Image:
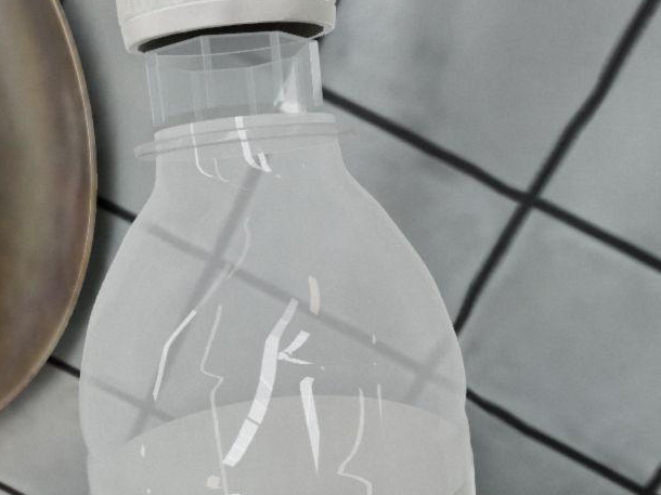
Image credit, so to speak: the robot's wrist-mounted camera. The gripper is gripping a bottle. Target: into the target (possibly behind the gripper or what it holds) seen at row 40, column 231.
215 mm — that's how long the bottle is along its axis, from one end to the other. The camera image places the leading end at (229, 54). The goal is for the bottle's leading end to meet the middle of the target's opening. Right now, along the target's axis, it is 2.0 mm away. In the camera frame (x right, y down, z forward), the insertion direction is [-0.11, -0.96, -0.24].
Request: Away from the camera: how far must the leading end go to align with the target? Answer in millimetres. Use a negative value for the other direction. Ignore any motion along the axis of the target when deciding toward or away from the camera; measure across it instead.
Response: +2
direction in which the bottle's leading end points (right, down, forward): [-0.10, -0.98, -0.15]
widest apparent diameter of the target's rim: 186 px
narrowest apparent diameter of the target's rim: 27 px
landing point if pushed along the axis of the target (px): (227, 39)
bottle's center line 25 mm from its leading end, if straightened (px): (250, 233)
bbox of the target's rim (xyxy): [137, 22, 322, 55]
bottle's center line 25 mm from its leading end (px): (248, 235)

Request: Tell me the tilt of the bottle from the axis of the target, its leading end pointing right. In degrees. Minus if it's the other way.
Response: +1
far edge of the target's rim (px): (232, 52)

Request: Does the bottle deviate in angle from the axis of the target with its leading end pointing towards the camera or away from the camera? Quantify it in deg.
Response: 5° away

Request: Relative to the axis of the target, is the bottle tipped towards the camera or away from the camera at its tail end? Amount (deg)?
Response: 5° towards
